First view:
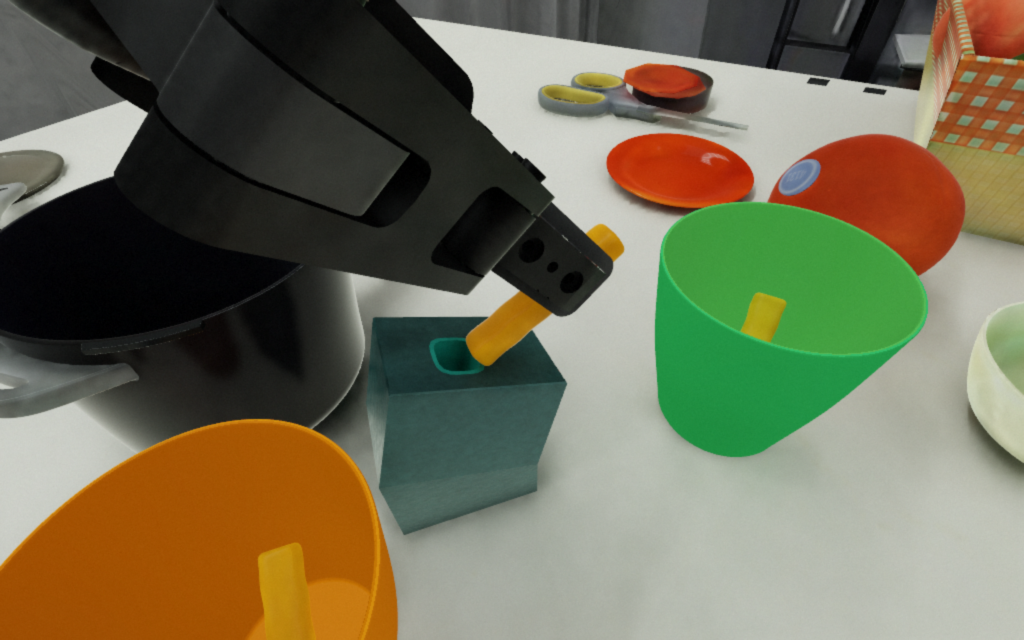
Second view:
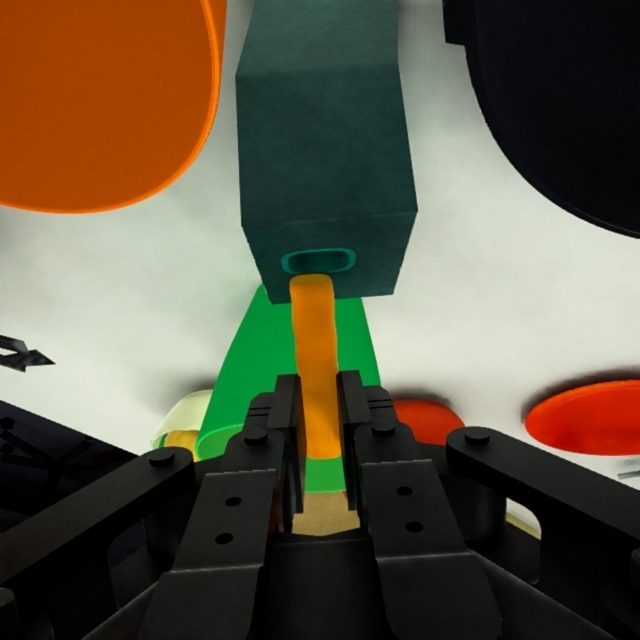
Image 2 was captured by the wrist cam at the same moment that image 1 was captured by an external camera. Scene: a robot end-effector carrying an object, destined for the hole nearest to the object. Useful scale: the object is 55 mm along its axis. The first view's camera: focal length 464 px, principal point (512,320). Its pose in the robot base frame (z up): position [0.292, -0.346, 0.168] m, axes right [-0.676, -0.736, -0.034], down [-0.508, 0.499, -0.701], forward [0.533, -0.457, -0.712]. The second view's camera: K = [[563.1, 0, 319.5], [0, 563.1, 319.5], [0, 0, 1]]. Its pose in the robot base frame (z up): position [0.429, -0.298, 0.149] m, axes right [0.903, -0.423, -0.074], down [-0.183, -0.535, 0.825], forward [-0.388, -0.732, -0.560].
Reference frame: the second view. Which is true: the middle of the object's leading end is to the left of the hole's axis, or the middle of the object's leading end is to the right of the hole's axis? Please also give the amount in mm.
left, 2.5 mm

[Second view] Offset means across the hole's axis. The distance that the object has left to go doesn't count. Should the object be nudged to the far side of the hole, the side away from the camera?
No

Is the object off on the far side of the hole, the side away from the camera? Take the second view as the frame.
Yes

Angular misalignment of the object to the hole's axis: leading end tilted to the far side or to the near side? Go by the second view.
near side

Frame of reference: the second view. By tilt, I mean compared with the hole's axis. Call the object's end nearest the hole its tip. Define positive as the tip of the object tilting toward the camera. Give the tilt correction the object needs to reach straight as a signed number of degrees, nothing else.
-39.8
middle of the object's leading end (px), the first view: (474,353)
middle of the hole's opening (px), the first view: (456,355)
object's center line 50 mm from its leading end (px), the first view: (600,246)
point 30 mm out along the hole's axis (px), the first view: (473,270)
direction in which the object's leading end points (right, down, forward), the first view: [-0.76, 0.64, 0.14]
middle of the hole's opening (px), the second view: (318,262)
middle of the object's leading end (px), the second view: (310,278)
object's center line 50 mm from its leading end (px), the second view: (322,438)
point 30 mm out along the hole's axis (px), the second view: (328,379)
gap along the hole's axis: 2.5 mm
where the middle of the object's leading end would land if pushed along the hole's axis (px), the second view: (309,269)
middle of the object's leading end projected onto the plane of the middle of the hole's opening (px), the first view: (473,359)

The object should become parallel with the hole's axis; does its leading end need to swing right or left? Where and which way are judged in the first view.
right

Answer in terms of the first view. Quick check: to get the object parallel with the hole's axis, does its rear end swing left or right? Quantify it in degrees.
left, 36.4°
